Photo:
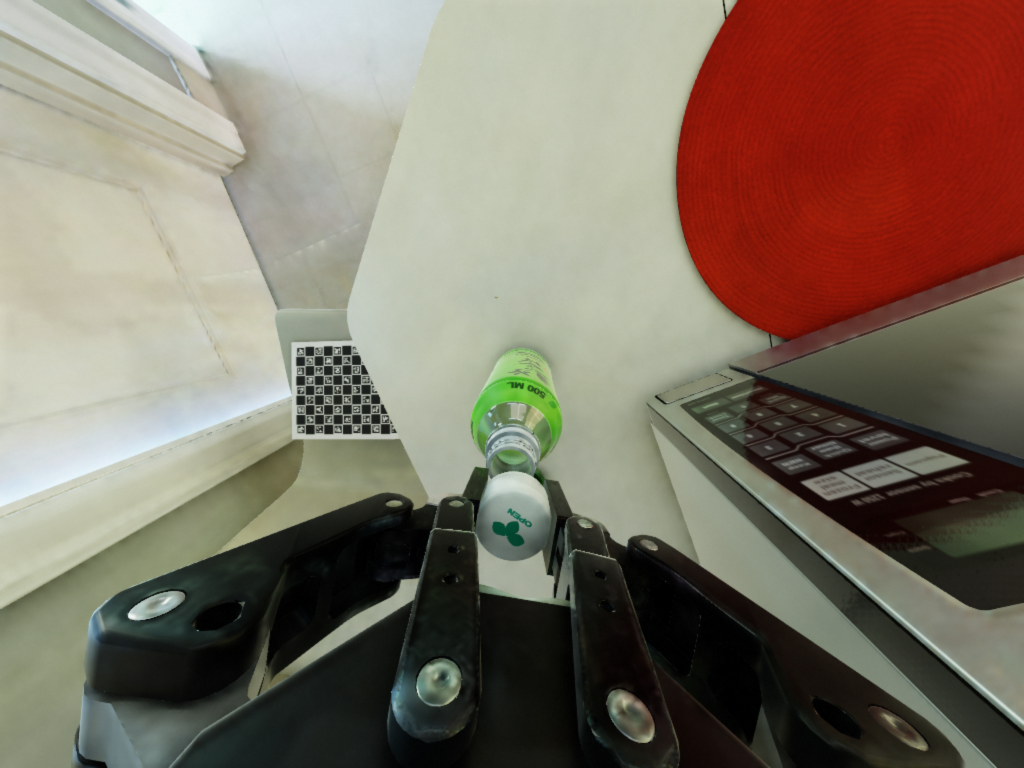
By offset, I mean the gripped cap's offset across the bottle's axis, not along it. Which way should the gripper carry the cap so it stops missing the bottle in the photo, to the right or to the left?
It should carry it to the left.
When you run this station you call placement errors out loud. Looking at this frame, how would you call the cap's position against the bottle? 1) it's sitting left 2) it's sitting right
2
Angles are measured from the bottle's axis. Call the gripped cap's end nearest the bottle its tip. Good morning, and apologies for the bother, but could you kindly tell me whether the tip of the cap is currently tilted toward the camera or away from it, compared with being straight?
Away
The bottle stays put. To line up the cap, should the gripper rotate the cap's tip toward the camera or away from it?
Rotate the tip 9° toward the camera.
